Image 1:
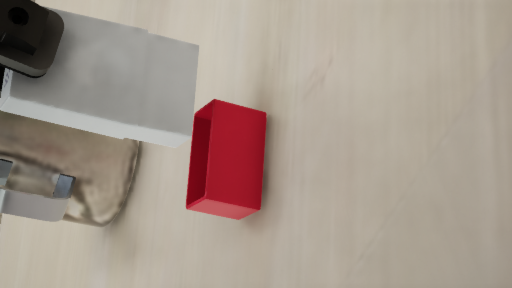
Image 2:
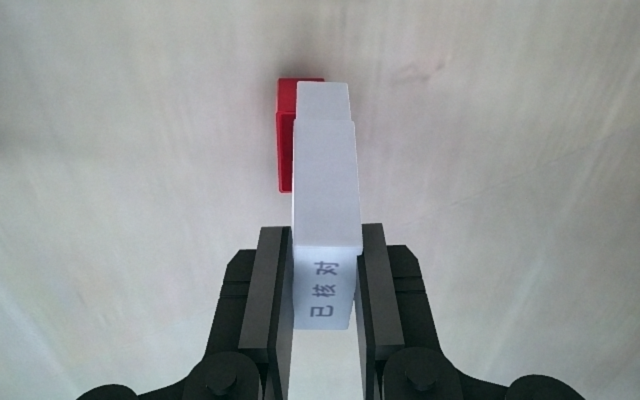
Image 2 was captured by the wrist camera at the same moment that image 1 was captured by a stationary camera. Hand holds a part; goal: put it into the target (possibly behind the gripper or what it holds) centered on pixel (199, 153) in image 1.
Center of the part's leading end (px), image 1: (187, 96)
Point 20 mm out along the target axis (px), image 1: (146, 141)
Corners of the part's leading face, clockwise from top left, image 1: (183, 58), (199, 44), (191, 137), (175, 148)
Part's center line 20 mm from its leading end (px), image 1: (133, 84)
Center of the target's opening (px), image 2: (302, 155)
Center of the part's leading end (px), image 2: (319, 129)
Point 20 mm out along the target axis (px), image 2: (303, 193)
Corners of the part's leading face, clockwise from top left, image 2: (297, 80), (347, 82), (338, 170), (294, 168)
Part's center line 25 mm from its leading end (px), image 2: (320, 182)
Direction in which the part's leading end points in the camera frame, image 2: [-0.02, -0.71, 0.70]
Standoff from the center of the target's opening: 9 mm
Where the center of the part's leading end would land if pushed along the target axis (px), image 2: (318, 113)
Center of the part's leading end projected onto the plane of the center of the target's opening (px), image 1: (210, 102)

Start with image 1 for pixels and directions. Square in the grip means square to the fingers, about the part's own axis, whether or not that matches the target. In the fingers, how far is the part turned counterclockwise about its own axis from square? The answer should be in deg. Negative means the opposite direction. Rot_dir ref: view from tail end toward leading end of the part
-6

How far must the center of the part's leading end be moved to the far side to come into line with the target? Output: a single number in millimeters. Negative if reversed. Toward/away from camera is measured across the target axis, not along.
-2

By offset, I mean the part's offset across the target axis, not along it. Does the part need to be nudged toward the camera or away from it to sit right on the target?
Toward it

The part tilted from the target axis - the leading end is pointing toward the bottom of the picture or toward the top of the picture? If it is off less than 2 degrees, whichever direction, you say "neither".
neither

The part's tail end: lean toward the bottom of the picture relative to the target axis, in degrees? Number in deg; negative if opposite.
2

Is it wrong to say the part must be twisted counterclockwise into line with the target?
No

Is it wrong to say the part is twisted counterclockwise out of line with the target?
Yes

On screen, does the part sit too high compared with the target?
Yes

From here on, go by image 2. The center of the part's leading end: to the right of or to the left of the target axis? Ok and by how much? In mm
6 mm right

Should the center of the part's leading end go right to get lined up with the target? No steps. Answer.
No
